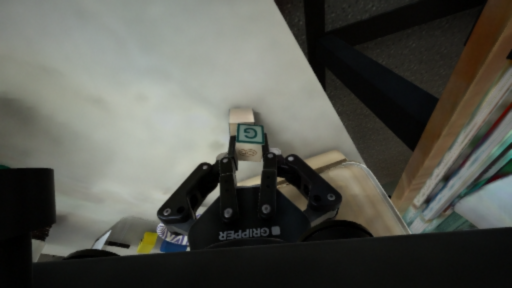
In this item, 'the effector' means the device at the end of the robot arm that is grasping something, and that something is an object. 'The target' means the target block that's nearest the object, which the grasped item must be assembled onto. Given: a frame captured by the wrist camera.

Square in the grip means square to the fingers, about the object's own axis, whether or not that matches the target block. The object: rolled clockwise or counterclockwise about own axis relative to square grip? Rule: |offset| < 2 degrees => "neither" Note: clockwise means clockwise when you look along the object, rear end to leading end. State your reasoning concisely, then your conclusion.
Across its leading end, its midline runs from (236, 132) to (261, 134)
Square in the fingers, that would run from (236, 134) to (261, 132)
So it's rolled about 12° clockwise
Answer: Clockwise
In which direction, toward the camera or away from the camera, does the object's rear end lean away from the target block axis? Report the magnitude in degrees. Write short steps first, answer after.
Leading end at (249, 133)
20 mm back along its center line: (249, 146)
If it were straight, that would be at (250, 145)
The difference has a component of 0.6 px away from the camera
At about 0.65 px/mm, that's 0.6 / 0.65 = 0.9 mm
Its rear end leans asin(0.9 / 20) = 3° that way, so its leading end points toward the camera
Answer: 3 degrees away
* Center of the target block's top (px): (241, 132)
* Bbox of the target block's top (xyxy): [228, 122, 255, 142]
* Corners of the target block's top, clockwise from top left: (228, 122), (255, 122), (254, 141), (229, 142)
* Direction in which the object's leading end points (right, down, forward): [-0.02, -0.72, 0.69]
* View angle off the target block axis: 40 degrees
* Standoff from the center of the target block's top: 3.0 mm
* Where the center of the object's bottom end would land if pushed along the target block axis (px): (249, 132)
